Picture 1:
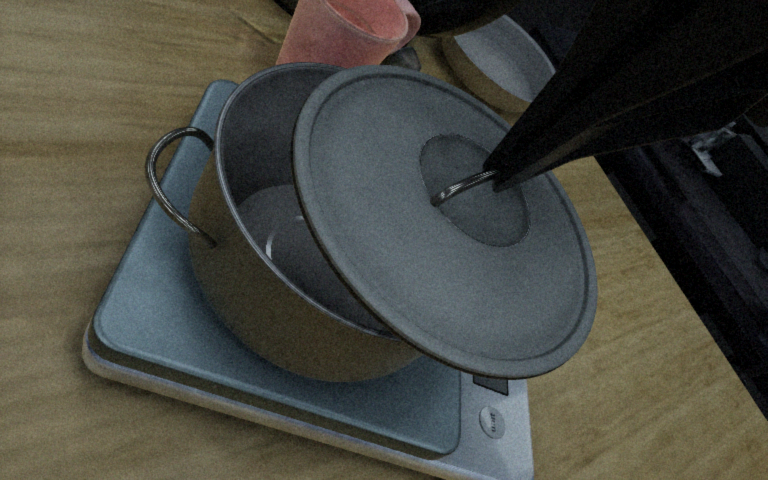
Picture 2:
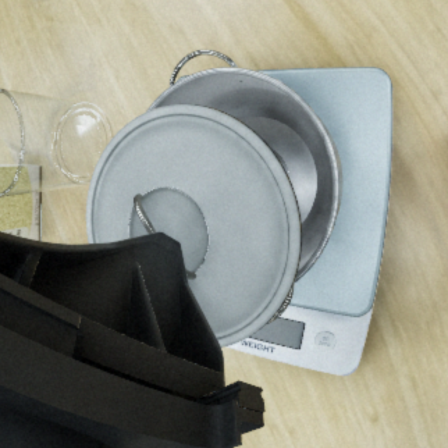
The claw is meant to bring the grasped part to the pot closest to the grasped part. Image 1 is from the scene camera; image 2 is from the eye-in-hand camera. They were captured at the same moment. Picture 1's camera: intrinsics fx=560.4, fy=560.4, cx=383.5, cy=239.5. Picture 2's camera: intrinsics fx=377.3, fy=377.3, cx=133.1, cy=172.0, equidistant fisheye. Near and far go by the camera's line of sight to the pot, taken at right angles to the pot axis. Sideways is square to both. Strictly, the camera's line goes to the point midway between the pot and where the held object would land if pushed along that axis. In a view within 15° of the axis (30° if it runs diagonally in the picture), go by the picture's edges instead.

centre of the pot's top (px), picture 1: [382, 186]
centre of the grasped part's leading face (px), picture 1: [455, 207]
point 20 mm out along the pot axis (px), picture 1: [412, 151]
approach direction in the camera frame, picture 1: [-0.51, 0.52, 0.69]
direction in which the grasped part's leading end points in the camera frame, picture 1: [-0.50, 0.51, 0.70]
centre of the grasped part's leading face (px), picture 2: [179, 231]
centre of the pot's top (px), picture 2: [217, 187]
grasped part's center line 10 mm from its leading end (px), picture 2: [167, 234]
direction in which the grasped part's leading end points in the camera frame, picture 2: [0.63, -0.04, 0.78]
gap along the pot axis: 16.4 mm
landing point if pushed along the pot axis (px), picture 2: [195, 225]
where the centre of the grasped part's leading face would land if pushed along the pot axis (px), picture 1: [428, 233]
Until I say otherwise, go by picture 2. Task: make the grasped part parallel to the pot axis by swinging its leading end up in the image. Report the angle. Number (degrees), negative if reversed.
0.7
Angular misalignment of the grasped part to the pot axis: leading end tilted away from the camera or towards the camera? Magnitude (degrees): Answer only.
towards, 0.8°
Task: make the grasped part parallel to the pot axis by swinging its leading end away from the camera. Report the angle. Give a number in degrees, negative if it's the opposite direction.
0.8
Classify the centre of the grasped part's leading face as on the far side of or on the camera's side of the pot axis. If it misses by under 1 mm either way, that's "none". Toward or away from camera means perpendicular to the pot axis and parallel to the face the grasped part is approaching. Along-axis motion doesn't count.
far side
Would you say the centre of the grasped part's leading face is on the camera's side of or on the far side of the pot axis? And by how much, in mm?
far side, 18.0 mm
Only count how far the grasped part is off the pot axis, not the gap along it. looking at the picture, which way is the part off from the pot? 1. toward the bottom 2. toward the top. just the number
1
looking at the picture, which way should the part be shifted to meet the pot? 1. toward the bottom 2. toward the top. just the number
2
